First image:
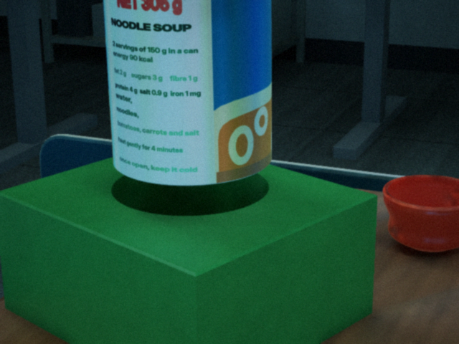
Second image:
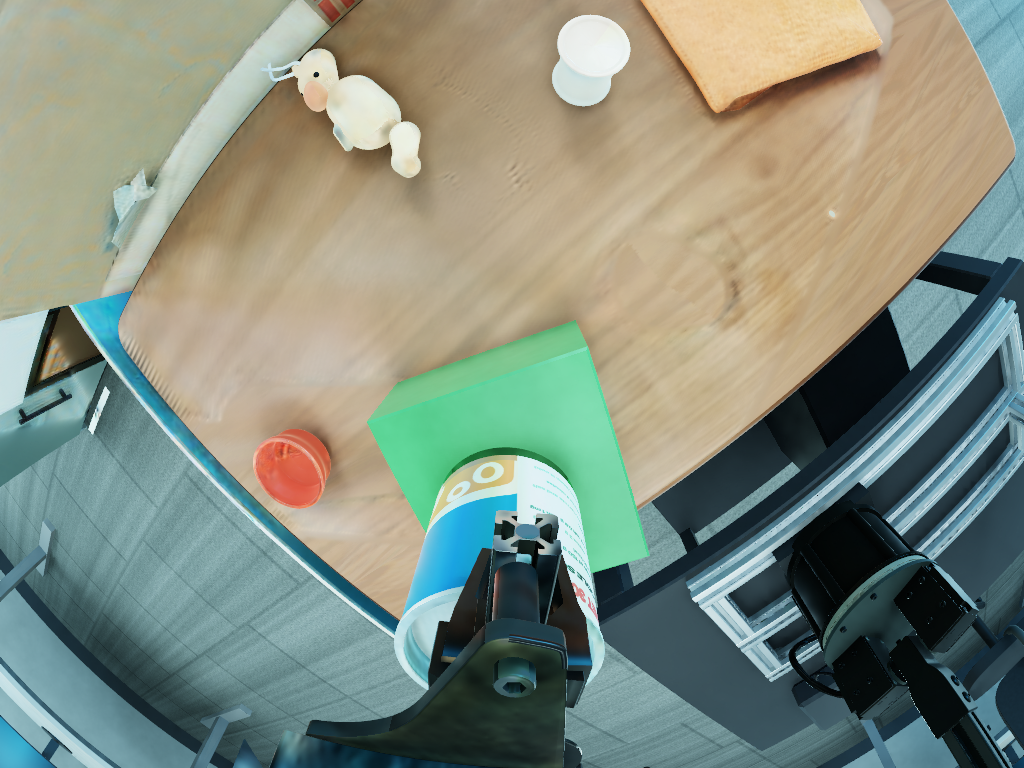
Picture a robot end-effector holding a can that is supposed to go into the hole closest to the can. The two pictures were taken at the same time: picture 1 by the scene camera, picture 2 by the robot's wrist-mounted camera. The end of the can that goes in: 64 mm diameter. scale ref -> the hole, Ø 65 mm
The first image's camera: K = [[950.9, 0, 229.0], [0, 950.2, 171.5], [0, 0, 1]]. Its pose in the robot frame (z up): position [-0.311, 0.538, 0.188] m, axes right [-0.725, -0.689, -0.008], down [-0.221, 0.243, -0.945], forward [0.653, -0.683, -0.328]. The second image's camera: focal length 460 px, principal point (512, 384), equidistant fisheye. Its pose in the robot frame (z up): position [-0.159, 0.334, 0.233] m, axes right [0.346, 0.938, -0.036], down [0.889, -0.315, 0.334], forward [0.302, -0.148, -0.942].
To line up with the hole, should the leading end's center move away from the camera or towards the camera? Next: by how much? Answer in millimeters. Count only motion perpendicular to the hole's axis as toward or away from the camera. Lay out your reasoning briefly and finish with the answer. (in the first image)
The first image: leading end at (192, 158), hole at (190, 186)
The second image: leading end at (507, 517), hole at (507, 507)
Let g be the gap along the axis, d the offset away from the first image's camera, and s the offset to the right in the first image
s ≈ 1.2 mm
In the first image it looks 11.2 mm out along the axis: 0.94 g + 0.34 d = 11.2
In the second image it looks 4.3 mm out along the axis: 0.57 g + 0.77 d - 0.28 s = 4.3
Solving: g = 13.3 mm, d = -3.8 mm
Final answer: Away, 3.8 mm
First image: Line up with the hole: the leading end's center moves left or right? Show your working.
Leading end at (192, 158), hole at (190, 186)
Gap along the axis ≈ 13.4 mm
Pushed straight in, it lands at (193, 190)
Its miss has a component of 2.9 px right
Scale that way ≈ 2.43 px/mm
Offset = 2.9 / 2.43 = 1.2 mm
Final answer: Left
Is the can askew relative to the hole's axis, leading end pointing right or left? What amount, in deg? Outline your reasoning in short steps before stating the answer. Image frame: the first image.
Leading end at (192, 158)
50 mm back along its center line: (188, 36)
If it were straight, that would be at (190, 36)
The difference has a component of 1.3 px left
At about 2.58 px/mm, that's 1.3 / 2.58 = 0.5 mm
Its tail end leans asin(0.5 / 50) = 1° that way, so its leading end points right
Final answer: Right, 1 degree
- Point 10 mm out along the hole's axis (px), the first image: (189, 163)
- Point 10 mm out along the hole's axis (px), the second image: (506, 520)
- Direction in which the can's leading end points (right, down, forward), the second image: [0.02, -0.33, 0.94]
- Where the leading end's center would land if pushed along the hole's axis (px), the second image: (508, 500)
